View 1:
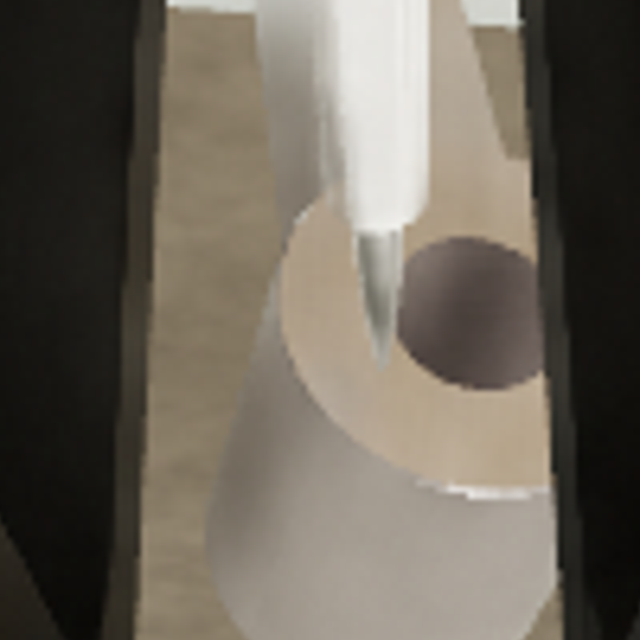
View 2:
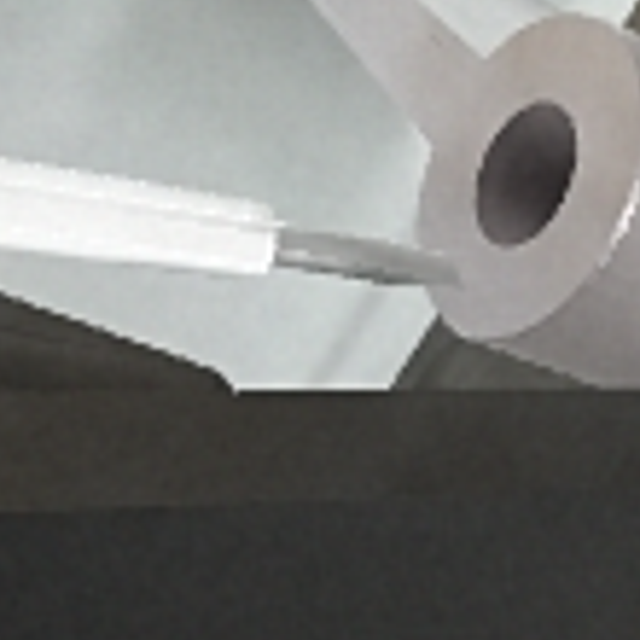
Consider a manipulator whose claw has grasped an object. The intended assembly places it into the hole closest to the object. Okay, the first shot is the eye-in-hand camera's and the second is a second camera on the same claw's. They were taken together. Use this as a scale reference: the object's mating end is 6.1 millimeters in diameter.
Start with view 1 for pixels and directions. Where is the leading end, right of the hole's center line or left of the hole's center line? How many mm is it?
5.1 mm left
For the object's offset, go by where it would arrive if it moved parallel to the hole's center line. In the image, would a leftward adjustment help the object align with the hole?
No
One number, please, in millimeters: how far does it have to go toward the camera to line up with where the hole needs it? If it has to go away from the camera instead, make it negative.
-7.9 mm
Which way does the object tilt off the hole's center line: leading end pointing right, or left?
right
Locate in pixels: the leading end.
[381, 341]
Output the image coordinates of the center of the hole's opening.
[477, 312]
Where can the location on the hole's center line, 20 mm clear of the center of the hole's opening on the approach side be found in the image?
[550, 140]
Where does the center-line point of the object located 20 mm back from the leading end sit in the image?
[375, 158]
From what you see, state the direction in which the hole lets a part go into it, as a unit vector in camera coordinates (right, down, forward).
[-0.18, 0.65, 0.74]
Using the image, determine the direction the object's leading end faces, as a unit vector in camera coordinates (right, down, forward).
[0.03, 0.66, 0.75]
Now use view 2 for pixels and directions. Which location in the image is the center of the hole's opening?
[525, 174]
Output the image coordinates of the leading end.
[453, 271]
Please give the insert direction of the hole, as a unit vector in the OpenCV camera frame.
[0.76, 0.30, 0.58]
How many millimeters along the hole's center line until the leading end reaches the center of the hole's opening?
4.5 mm
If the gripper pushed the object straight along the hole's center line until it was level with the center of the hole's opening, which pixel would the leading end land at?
[496, 288]
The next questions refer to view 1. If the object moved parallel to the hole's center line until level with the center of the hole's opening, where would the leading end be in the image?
[368, 376]
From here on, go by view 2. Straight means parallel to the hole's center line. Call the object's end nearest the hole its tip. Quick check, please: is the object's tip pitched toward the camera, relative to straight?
Yes
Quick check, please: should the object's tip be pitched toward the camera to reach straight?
No
